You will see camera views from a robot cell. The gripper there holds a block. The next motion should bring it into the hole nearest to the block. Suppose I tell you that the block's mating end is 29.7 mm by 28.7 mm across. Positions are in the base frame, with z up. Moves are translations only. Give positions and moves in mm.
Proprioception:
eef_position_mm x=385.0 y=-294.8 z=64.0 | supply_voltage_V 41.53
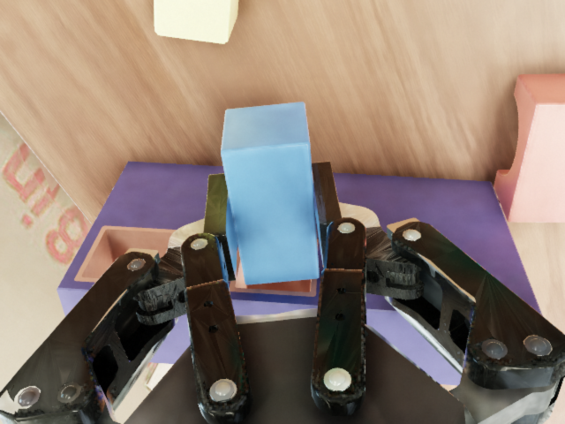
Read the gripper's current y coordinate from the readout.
-294.8 mm
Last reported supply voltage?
41.53 V
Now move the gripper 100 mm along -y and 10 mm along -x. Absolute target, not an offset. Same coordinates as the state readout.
x=375.0 y=-394.8 z=64.0
